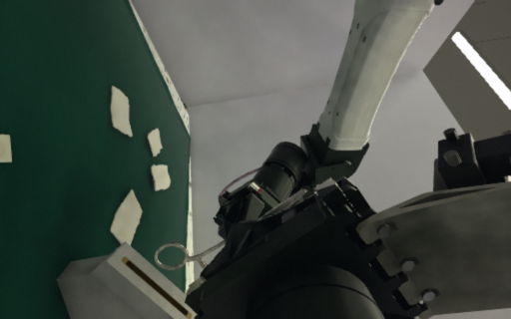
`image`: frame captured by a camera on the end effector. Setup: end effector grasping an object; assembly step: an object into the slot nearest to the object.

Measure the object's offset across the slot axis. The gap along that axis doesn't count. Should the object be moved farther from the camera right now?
No
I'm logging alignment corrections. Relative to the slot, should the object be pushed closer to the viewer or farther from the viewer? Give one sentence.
It should be pushed closer to the viewer.
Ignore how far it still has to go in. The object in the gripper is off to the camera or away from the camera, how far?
Away from the camera, 7 mm.
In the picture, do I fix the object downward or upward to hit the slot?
Fix it upward in the picture.
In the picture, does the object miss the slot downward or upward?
It misses downward in the picture.
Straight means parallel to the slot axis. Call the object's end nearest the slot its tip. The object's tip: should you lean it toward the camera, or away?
away
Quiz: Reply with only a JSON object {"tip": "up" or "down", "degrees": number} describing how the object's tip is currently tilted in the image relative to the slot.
{"tip": "down", "degrees": 10}
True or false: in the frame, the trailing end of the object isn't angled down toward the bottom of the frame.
True
